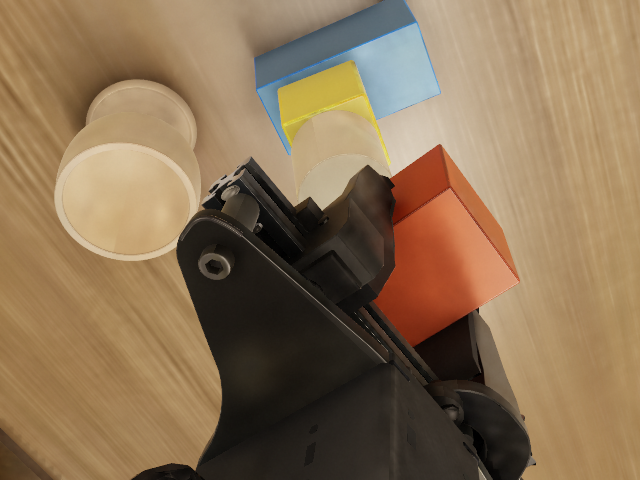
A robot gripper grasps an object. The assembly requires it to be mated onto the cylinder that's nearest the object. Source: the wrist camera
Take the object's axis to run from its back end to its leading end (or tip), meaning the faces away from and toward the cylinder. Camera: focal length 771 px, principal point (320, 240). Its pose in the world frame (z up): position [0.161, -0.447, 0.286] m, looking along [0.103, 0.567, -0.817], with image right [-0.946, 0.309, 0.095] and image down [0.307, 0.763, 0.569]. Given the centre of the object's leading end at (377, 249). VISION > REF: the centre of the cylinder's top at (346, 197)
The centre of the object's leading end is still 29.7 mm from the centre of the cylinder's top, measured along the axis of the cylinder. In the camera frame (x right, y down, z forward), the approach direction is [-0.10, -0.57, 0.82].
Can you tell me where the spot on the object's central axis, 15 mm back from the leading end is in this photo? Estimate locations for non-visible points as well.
(378, 275)
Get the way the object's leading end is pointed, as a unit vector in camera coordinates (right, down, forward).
[0.06, -0.42, 0.90]
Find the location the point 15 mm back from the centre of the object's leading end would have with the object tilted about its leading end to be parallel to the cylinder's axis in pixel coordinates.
(387, 284)
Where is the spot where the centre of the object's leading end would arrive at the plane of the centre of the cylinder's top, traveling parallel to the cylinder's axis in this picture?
(362, 192)
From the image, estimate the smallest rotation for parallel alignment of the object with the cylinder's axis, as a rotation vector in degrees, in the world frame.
[-12, -6, 0]
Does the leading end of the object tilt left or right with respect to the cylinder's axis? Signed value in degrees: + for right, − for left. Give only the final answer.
6
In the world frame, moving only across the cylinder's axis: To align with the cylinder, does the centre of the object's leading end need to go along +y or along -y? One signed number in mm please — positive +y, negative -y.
-0.1
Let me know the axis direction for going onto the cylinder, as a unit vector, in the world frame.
[0.00, 0.00, -1.00]
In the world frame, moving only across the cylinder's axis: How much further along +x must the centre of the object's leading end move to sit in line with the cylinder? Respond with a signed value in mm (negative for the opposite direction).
5.0
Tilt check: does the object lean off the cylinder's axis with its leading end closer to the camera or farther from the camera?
Farther
